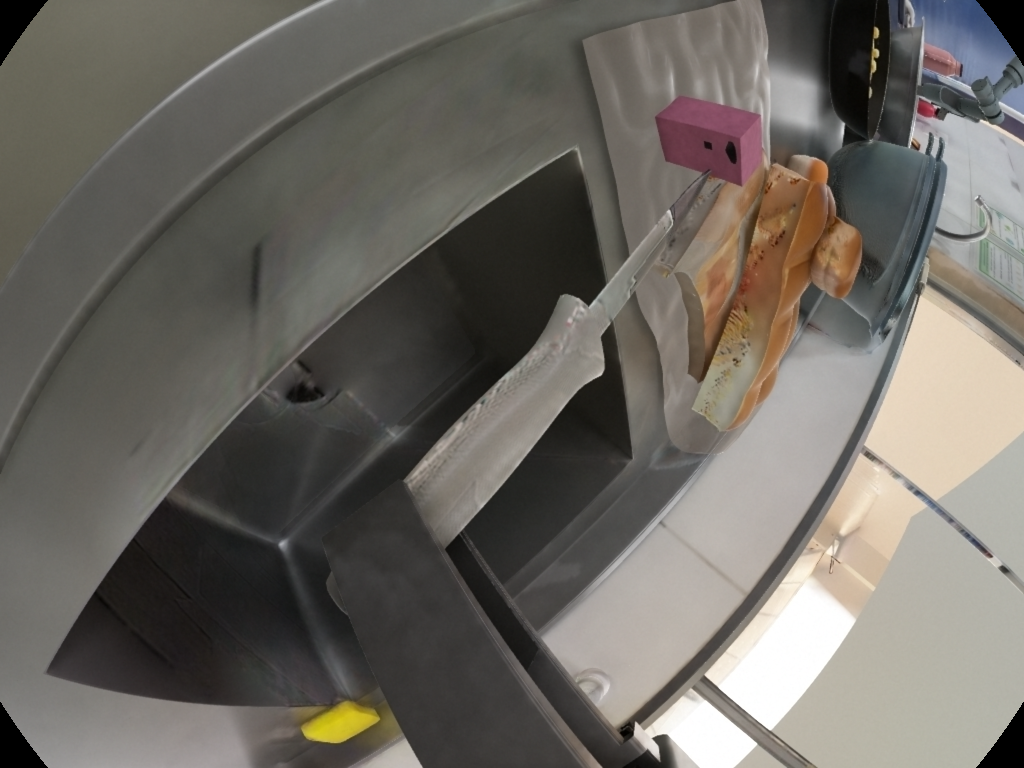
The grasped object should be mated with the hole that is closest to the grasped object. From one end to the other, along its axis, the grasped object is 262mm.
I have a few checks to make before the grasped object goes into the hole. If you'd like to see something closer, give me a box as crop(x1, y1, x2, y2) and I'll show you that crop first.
crop(650, 130, 750, 230)
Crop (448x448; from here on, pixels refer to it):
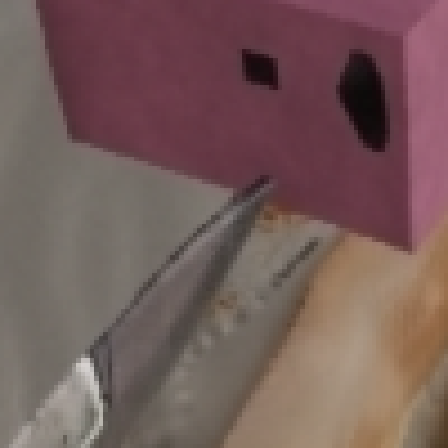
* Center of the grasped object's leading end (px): (268, 184)
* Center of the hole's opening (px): (362, 100)
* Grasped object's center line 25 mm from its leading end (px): (202, 264)
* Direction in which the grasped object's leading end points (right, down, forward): [0.62, -0.71, 0.32]
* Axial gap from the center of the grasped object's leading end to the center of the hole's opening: 20.3 mm
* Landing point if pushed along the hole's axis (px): (336, 108)
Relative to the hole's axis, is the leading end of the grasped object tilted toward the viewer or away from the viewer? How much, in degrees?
15 degrees away
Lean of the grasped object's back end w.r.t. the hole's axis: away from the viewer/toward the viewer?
Toward
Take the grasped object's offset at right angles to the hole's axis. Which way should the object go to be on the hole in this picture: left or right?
right
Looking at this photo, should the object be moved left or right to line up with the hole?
It should be moved right.
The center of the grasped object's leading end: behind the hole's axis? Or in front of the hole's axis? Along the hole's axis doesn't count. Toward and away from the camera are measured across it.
Behind
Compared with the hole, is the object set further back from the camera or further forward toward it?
Further back
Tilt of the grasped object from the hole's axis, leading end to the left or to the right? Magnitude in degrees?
1 degree left
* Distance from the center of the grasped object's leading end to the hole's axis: 4.8 mm
